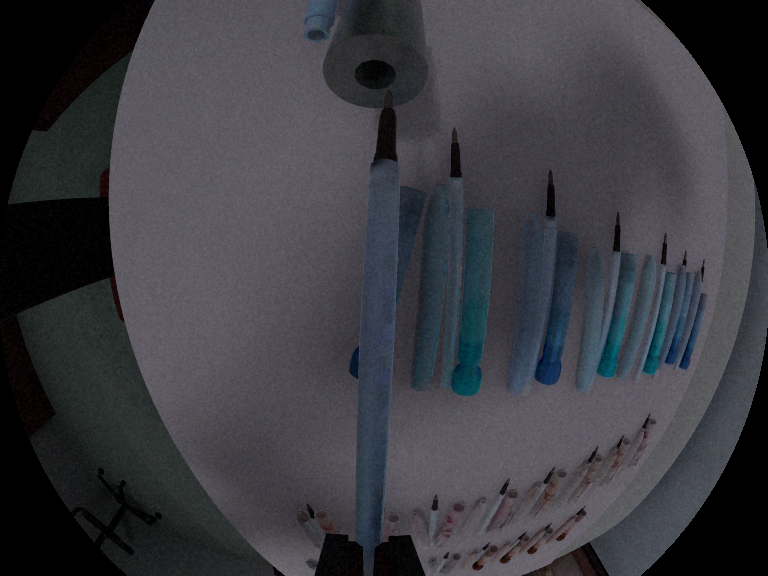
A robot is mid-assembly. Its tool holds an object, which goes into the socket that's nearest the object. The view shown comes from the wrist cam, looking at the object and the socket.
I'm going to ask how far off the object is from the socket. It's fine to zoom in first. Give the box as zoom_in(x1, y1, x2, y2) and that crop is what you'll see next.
zoom_in(310, 20, 520, 230)
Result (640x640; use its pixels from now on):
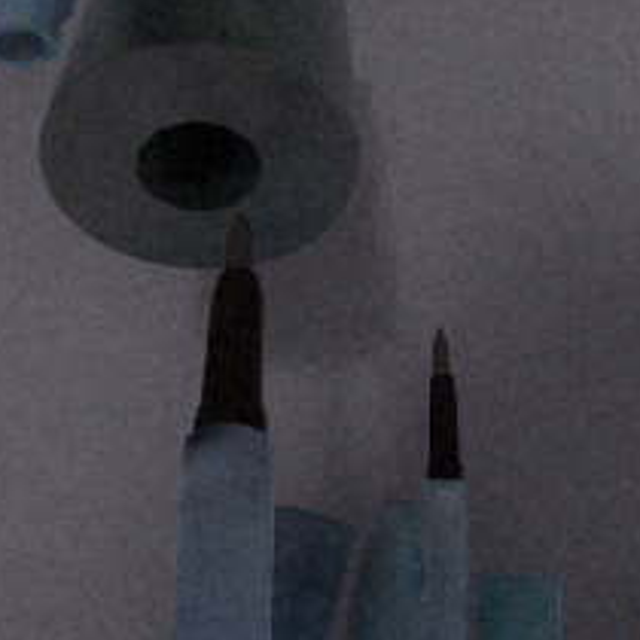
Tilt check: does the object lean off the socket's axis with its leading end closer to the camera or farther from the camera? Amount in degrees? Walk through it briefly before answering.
If it were straight, the object would be seen about 41° from end-on
It's seen about 42° from end-on
Its rear end leans 42 - 41 = 1° farther from the camera, so its leading end points closer to the camera
So: 1 degree closer
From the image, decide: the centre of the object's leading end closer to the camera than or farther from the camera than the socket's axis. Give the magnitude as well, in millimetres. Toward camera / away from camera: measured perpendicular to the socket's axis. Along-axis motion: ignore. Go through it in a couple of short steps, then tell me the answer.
Leading end at (242, 215), socket at (198, 168)
Gap along the axis ≈ 3.1 mm
Pushed straight in, it lands at (243, 190)
Its miss has a component of 18.3 px farther from the camera
Scale that way ≈ 9.72 px/mm
Offset = 18.3 / 9.72 = 1.9 mm
So: 1.9 mm farther
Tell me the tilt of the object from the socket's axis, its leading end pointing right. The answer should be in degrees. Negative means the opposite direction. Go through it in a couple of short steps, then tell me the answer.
Leading end at (242, 215)
30 mm back along its center line: (221, 584)
If it were straight, that would be at (219, 582)
The difference has a component of 2.4 px right
At about 18.1 px/mm, that's 2.4 / 18.1 = 0.1 mm
Its rear end leans asin(0.1 / 30) = 0° that way
So: 0
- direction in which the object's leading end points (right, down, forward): [0.05, -0.99, 0.10]
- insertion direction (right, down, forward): [0.05, -0.99, 0.11]
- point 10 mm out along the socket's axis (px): (188, 256)
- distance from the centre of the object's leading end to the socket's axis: 3.9 mm
